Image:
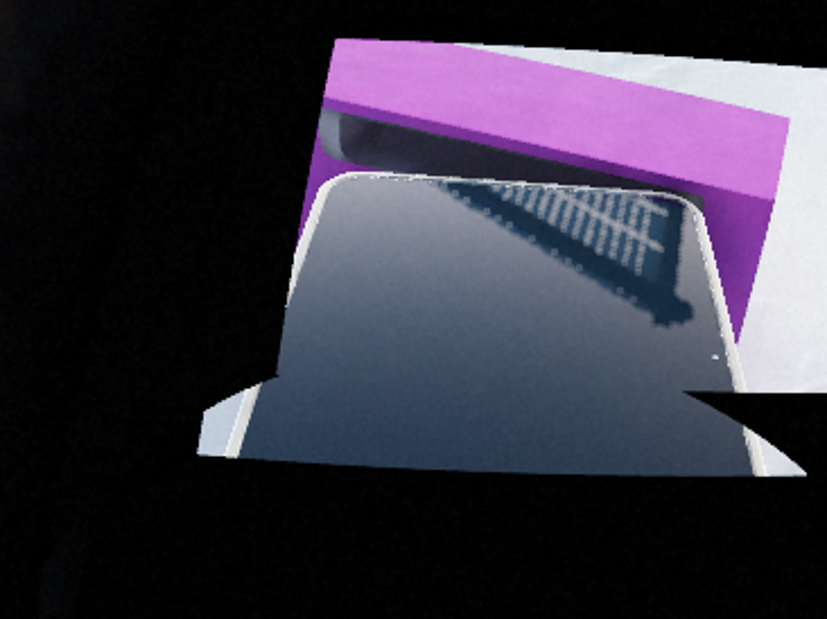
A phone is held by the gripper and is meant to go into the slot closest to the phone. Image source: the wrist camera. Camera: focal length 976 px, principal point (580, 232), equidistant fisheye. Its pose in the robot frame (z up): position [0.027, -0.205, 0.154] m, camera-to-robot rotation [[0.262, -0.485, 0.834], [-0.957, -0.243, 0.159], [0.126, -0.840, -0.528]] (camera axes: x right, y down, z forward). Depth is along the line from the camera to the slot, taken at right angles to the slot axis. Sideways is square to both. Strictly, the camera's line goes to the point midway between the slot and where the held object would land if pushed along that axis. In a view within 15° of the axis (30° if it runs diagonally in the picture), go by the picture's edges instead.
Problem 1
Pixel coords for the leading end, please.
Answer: (511, 199)
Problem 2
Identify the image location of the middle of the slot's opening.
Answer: (500, 174)
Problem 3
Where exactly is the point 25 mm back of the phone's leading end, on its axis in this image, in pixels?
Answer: (507, 267)
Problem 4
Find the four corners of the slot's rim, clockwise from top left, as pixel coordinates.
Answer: (340, 114), (681, 194), (672, 238), (339, 157)
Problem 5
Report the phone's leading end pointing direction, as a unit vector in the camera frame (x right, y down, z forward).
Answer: [-0.03, -0.54, 0.84]
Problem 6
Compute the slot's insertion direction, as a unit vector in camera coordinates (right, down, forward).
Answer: [0.26, -0.49, 0.83]
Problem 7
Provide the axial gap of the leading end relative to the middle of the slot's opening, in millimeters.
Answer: 10
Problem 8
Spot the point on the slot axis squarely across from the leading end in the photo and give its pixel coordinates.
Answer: (485, 194)
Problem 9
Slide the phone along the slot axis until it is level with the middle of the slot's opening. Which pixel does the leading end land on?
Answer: (525, 178)
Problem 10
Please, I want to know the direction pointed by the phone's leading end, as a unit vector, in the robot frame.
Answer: [0.96, 0.29, 0.01]
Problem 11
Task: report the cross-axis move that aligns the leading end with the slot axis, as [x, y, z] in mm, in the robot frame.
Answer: [0.0, 5.9, -0.4]
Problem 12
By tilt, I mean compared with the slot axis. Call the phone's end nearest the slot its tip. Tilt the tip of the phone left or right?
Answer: Right
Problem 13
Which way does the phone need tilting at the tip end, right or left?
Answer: Right
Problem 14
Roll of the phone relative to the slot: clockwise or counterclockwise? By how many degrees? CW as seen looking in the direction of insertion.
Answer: 1° counterclockwise
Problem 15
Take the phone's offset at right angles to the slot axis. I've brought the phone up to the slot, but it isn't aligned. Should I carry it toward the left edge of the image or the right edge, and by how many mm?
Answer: The left edge, 5 mm
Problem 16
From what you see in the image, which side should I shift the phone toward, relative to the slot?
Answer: The left
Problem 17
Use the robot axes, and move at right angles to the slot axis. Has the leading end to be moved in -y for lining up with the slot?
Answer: no
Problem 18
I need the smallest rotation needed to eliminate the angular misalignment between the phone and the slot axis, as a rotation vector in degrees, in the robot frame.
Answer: [0, 0, -17]
